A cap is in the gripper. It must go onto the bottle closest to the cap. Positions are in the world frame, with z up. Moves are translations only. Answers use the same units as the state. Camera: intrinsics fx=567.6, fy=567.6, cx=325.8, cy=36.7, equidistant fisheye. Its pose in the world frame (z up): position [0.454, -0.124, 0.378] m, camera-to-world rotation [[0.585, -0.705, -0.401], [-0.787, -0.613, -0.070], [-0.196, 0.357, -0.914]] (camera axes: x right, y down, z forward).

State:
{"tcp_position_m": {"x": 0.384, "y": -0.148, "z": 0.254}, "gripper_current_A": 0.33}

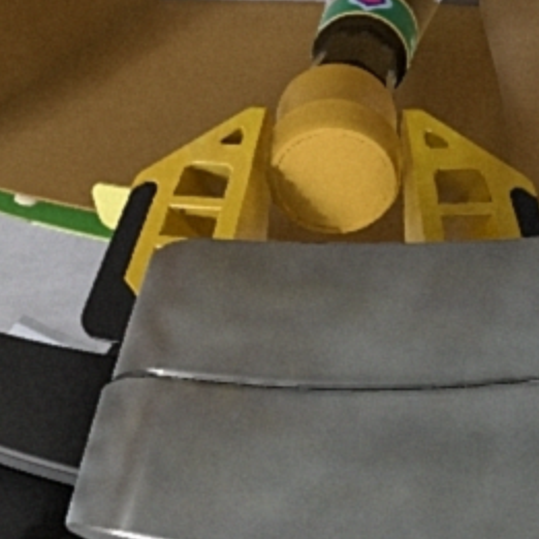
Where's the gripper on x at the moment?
0.384
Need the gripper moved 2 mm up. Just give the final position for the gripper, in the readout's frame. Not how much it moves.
{"x": 0.384, "y": -0.148, "z": 0.256}
